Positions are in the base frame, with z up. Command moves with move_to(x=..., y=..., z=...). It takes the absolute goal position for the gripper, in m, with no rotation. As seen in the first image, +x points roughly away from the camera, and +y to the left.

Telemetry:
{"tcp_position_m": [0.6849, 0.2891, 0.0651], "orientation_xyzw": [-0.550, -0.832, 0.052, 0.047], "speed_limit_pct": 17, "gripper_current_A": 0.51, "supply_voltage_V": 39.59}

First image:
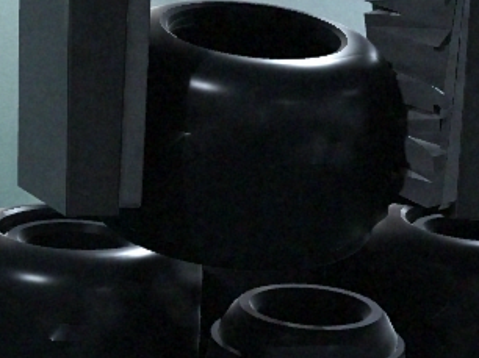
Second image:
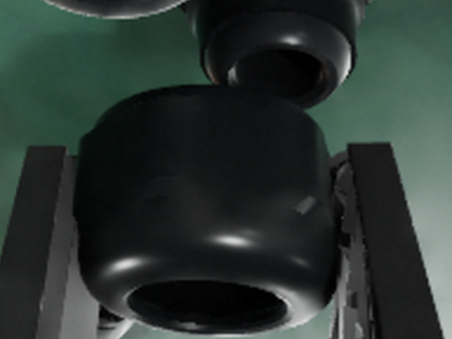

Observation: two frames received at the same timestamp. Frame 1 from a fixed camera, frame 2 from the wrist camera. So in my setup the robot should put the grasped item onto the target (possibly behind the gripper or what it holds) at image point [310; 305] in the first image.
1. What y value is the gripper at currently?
0.2891 m

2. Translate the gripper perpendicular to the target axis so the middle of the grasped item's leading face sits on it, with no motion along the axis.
move_to(x=0.6893, y=0.2777, z=0.0651)
